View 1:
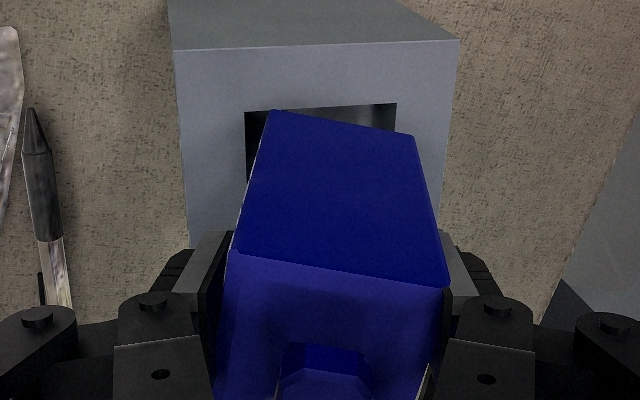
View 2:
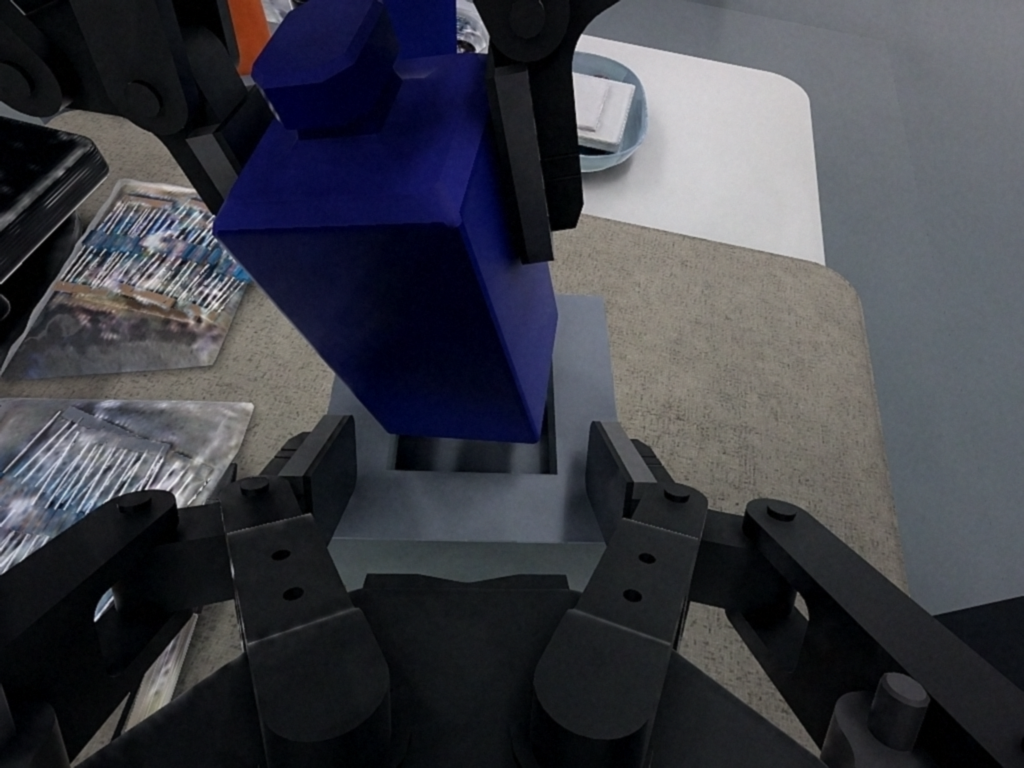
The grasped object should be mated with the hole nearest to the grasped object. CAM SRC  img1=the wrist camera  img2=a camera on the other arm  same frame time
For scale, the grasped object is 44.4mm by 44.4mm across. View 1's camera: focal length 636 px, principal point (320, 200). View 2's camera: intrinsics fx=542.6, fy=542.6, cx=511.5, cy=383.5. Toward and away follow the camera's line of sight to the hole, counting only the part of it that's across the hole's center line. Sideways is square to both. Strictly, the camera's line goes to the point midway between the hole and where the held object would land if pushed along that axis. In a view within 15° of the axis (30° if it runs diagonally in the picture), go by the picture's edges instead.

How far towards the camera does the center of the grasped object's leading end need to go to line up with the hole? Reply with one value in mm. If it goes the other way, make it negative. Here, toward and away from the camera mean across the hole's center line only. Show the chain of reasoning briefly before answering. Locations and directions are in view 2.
View 2: leading end at (475, 372), hole at (475, 398)
View 1: leading end at (328, 185), hole at (320, 177)
Let g be the gap along the axis, d the offset away from view 2's camera, and s the offset to the right in view 2
s ≈ -0.1 mm
In view 2 it looks 7.8 mm out along the axis: 0.5 g + 0.87 d = 7.8
In view 1 it looks 3.5 mm out along the axis: 0.49 g - 0.78 d + 0.38 s = 3.5
Solving: g = 11.2 mm, d = 2.5 mm
So: 2.5
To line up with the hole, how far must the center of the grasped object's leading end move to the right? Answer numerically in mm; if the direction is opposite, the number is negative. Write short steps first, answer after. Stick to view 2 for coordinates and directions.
Leading end at (475, 372), hole at (475, 398)
Gap along the axis ≈ 11.2 mm
Pushed straight in, it lands at (475, 391)
Its miss has a component of 0.3 px to the left
Scale that way ≈ 3.22 px/mm
Offset = 0.3 / 3.22 = 0.1 mm
So: 0.1
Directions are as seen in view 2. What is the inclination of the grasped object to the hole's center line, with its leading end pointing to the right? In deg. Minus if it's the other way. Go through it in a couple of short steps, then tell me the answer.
Leading end at (475, 372)
50 mm back along its center line: (418, 250)
If it were straight, that would be at (479, 246)
The difference has a component of 61.2 px to the left
At about 4.63 px/mm, that's 61.2 / 4.63 = 13.2 mm
Its back end leans asin(13.2 / 50) = 15° that way, so its leading end points to the right
So: 15
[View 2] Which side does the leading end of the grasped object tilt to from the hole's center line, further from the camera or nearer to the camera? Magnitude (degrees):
0°
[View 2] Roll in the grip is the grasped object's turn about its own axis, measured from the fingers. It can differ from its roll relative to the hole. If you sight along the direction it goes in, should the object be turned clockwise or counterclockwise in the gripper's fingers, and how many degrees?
Counterclockwise, 11 degrees
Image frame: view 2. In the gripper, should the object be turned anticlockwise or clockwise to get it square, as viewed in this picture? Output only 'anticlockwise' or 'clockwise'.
anticlockwise
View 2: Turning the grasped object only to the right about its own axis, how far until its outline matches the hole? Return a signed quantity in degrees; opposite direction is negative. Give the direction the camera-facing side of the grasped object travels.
9
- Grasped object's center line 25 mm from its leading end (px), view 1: (327, 226)
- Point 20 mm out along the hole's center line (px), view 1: (336, 205)
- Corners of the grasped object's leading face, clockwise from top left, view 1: (269, 106), (415, 134), (381, 256), (249, 232)
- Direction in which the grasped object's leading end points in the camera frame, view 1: [0.03, -0.47, 0.88]
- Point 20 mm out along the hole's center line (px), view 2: (476, 362)
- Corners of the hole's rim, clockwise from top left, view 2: (403, 330), (551, 337), (558, 475), (384, 470)
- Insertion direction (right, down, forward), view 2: [-0.07, 0.52, 0.85]
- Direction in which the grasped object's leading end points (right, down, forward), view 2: [0.19, 0.51, 0.84]
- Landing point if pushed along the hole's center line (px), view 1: (320, 170)
